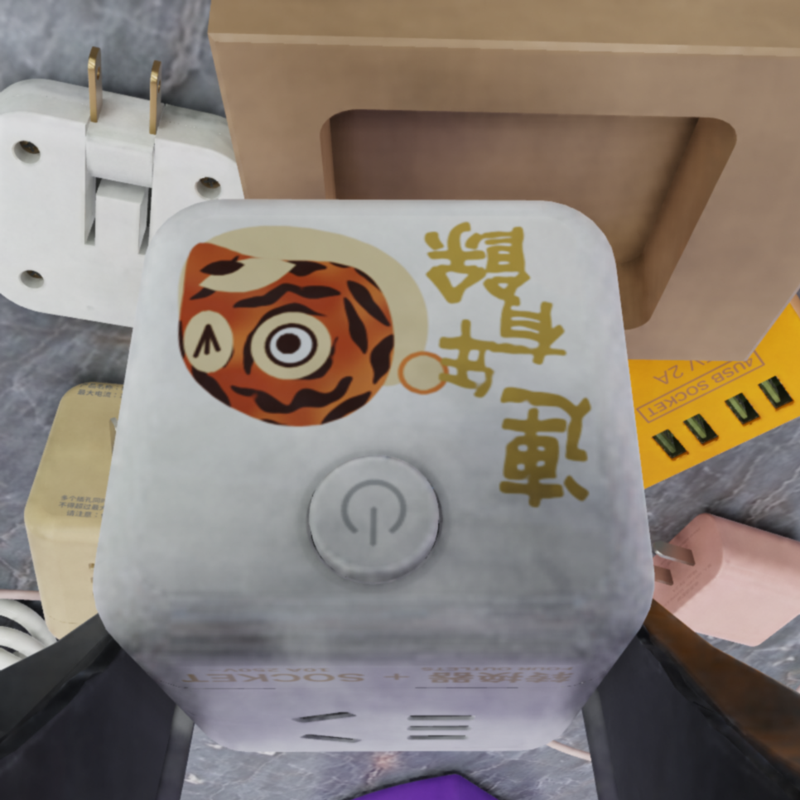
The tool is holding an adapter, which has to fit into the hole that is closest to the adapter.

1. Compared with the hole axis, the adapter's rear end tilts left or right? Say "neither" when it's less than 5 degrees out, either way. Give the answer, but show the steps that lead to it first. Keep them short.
Leading end at (385, 316)
50 mm back along its center line: (381, 651)
If it were straight, that would be at (379, 658)
The difference has a component of 3.9 px right
At about 7.95 px/mm, that's 3.9 / 7.95 = 0.5 mm
Its rear end leans asin(0.5 / 50) = 1° that way, so its leading end points left
=> neither
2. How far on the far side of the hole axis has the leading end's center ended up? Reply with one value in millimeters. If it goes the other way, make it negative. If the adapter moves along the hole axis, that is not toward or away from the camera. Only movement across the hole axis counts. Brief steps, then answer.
Leading end at (385, 316), hole at (509, 239)
Gap along the axis ≈ 24.2 mm
Pushed straight in, it lands at (388, 183)
Its miss has a component of 57.9 px towards the camera
Scale that way ≈ 3.64 px/mm
Offset = 57.9 / 3.64 = 15.9 mm
=> -15.9
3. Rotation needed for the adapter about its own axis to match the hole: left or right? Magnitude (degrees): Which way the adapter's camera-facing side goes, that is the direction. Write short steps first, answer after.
Across its leading end, its midline runs from (221, 316) to (549, 317)
Matched to the hole, that would run from (221, 314) to (548, 318)
So it's rolled about 1° left
=> 1 degree right
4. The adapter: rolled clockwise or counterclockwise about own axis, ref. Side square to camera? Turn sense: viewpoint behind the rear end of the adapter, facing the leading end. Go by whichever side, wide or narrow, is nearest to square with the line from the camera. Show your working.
Across its leading end, its midline runs from (221, 316) to (549, 317)
Square to the camera, that would run from (220, 313) to (548, 319)
So it's rolled about 2° counterclockwise
=> Counterclockwise
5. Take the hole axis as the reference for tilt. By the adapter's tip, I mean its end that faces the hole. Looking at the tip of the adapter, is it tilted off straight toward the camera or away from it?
Away
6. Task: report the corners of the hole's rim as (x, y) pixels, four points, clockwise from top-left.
(316, 108), (749, 118), (644, 330), (338, 325)
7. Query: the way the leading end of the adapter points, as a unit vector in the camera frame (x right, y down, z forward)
[-0.01, -0.88, 0.47]
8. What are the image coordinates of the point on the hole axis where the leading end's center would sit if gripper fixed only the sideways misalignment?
(514, 363)
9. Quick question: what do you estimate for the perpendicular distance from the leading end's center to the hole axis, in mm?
25.4
